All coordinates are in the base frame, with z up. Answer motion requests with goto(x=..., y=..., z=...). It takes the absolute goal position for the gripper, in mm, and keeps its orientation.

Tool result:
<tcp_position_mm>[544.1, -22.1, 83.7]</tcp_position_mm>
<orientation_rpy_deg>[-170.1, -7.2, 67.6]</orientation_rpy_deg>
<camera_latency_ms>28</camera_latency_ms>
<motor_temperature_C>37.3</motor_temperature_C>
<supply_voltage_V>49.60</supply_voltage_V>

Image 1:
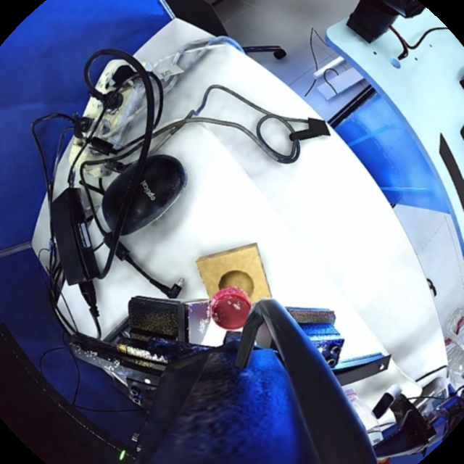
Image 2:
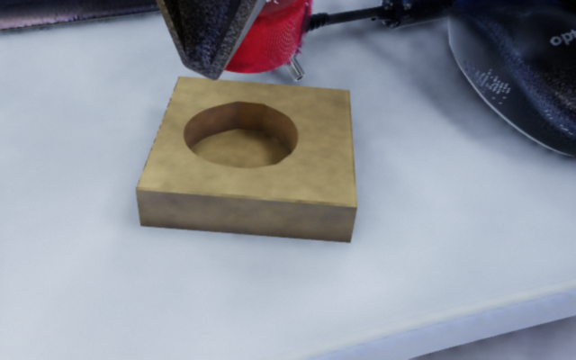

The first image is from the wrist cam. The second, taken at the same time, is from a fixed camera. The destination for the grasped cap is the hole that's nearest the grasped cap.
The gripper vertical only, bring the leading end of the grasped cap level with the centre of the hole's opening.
goto(x=544.1, y=-22.1, z=52.1)
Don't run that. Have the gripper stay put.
goto(x=544.1, y=-22.1, z=83.7)
